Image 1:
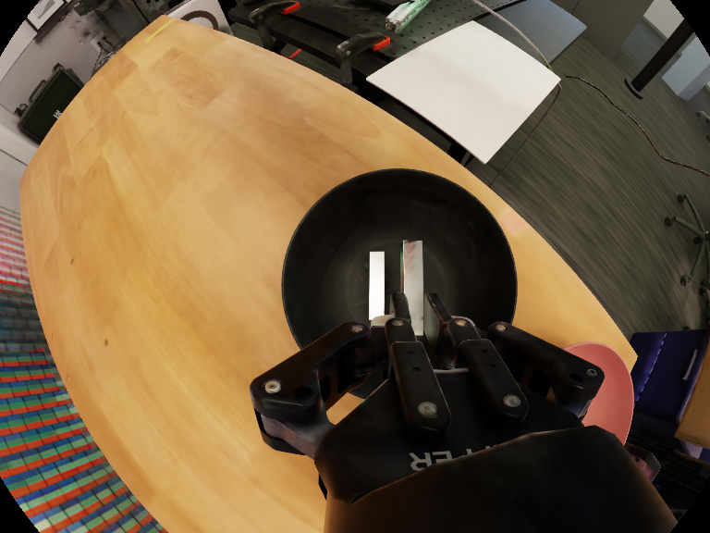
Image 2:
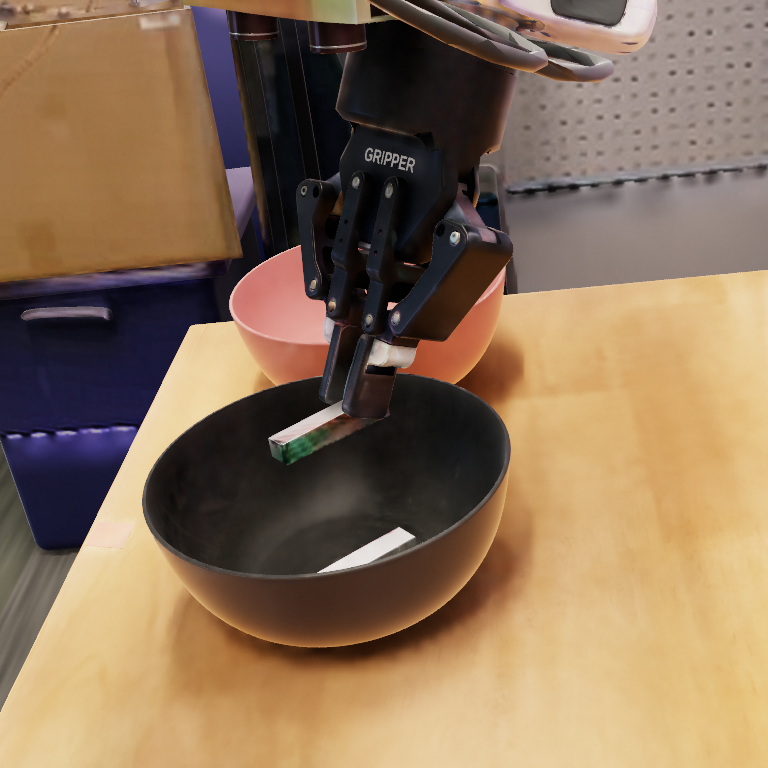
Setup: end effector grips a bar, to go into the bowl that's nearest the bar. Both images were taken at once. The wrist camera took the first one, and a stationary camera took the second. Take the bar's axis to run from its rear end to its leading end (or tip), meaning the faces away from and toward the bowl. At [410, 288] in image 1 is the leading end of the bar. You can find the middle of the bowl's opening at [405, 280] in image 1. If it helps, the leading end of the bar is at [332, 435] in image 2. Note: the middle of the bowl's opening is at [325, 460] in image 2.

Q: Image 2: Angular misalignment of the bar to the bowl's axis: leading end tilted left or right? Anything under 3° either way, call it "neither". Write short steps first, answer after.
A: Leading end at [332, 435]
10 mm back along its center line: [328, 416]
If it were straight, that would be at [328, 417]
The difference has a component of 0.1 px left
At about 2.19 px/mm, that's 0.1 / 2.19 = 0.0 mm
Its rear end leans asin(0.0 / 10) = 0° that way
So: neither
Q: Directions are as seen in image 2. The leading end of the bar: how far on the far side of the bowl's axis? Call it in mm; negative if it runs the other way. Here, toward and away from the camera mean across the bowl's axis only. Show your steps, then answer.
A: Leading end at [332, 435], bowl at [325, 460]
Gap along the axis ≈ 9.5 mm
Pushed straight in, it lands at [335, 453]
Its miss has a component of 5.7 px away from the camera
Scale that way ≈ 1.13 px/mm
Offset = 5.7 / 1.13 = 5.0 mm
So: 5.0
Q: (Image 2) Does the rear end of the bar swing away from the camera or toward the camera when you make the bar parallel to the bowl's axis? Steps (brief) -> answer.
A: If it were straight, the bar would be seen about 60° from end-on
It's seen about 62° from end-on
Its rear end leans 62 - 60 = 2° away from the camera, so its leading end points toward the camera
So: Toward
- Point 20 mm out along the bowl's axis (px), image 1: [409, 275]
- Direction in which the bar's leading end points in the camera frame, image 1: [0.02, 0.18, 0.98]
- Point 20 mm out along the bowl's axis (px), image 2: [318, 423]
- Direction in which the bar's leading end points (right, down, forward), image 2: [0.15, 0.88, 0.44]
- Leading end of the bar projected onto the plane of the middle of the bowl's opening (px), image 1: [408, 290]
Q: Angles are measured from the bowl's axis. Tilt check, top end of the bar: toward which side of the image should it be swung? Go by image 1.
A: Left
